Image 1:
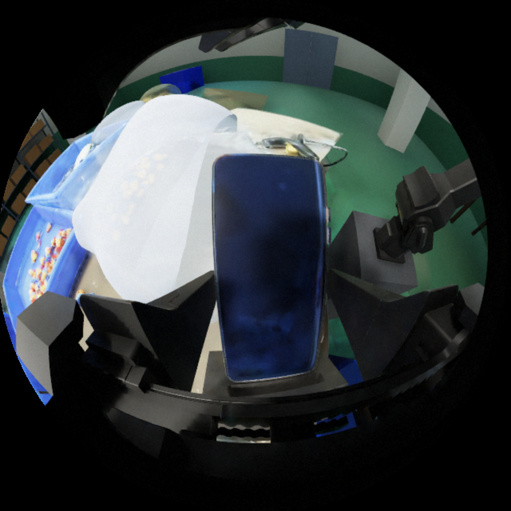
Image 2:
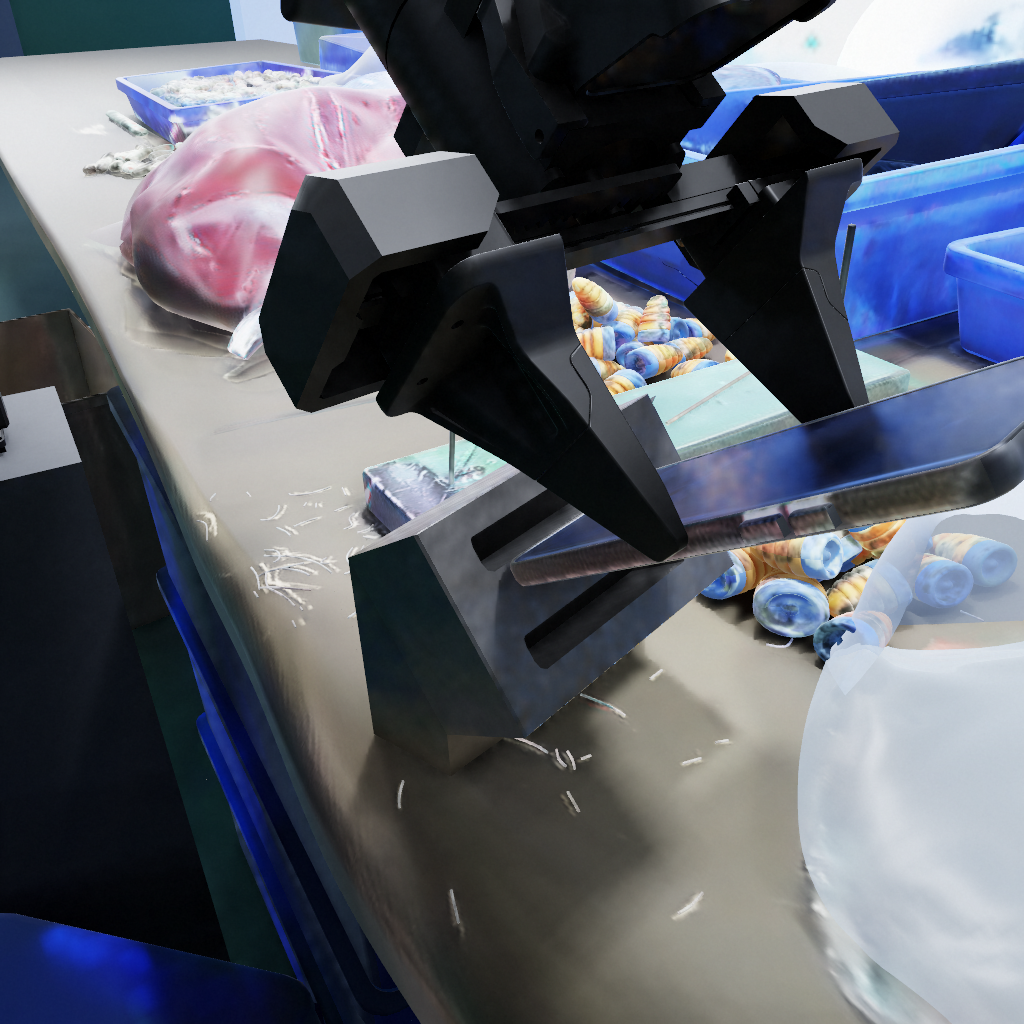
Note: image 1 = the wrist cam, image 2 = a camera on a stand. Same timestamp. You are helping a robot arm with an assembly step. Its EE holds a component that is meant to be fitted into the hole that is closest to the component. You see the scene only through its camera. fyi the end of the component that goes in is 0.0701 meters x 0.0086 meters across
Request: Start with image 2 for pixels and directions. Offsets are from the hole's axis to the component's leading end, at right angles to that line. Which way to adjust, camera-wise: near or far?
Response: Near.
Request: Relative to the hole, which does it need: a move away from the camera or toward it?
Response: toward
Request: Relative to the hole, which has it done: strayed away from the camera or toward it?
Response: away
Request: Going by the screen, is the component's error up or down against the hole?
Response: The error is down on the screen.
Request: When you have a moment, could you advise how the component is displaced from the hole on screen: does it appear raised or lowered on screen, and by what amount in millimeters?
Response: Lowered, 9.4 mm
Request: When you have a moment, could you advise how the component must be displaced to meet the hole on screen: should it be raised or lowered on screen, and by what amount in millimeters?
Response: Raised, 9.4 mm
